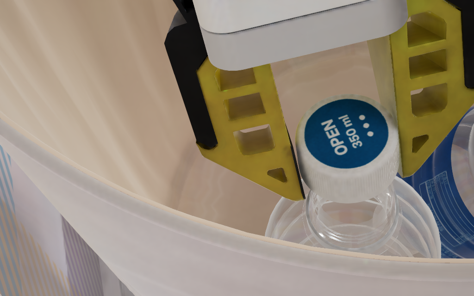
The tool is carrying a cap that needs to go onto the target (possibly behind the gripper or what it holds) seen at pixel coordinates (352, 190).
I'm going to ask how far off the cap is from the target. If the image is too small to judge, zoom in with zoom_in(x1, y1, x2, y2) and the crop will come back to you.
zoom_in(240, 86, 450, 296)
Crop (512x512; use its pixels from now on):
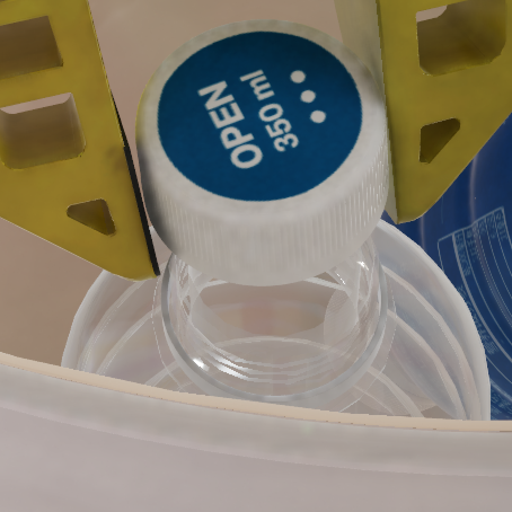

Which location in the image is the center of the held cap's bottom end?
x=265, y=180

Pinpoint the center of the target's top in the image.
x=274, y=255

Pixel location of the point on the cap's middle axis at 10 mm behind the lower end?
x=260, y=136

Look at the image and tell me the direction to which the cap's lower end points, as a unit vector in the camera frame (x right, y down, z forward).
[0.15, 0.54, 0.82]

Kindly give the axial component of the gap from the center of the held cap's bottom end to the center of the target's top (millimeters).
13.1 mm

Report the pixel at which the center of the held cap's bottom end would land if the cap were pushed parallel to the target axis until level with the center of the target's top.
x=264, y=225

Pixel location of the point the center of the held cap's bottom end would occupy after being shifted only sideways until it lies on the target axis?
x=274, y=211

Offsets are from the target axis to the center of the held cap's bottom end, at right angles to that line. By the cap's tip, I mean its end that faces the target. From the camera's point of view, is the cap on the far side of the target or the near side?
The far side

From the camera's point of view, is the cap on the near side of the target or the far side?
The far side.

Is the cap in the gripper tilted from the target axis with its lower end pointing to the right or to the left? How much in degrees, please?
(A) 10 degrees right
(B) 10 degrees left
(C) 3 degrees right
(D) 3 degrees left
C

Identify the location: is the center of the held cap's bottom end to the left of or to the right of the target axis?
Left

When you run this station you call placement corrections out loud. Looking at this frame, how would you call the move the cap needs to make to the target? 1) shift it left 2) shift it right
2

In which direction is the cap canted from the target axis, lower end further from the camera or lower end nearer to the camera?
Nearer

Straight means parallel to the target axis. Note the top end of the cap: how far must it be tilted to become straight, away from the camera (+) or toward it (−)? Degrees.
-6°

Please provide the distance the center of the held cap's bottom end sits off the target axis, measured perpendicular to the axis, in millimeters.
4.4 mm
